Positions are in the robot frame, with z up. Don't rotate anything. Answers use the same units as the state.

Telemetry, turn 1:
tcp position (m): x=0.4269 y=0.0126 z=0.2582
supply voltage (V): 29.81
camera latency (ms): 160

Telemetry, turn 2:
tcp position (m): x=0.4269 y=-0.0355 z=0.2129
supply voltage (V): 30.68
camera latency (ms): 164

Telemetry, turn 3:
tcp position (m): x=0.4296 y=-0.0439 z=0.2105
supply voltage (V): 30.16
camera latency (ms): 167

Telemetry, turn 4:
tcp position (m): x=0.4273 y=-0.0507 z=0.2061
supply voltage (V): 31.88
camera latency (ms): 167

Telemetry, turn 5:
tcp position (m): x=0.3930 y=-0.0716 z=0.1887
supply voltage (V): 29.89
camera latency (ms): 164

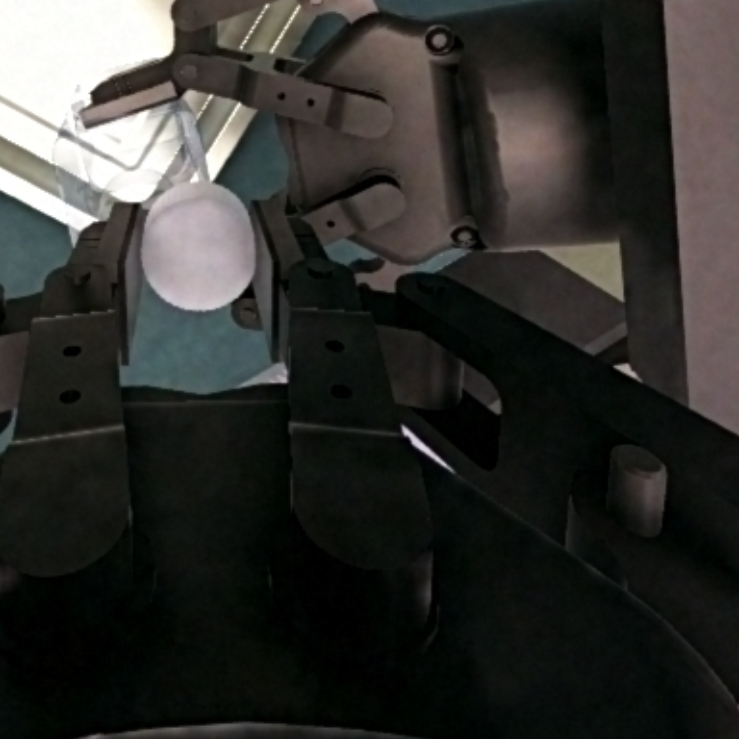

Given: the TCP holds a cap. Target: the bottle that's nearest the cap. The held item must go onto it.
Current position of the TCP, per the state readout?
x=0.3930 y=-0.0716 z=0.1887
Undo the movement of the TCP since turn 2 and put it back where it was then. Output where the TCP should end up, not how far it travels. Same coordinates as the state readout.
x=0.4269 y=-0.0355 z=0.2129
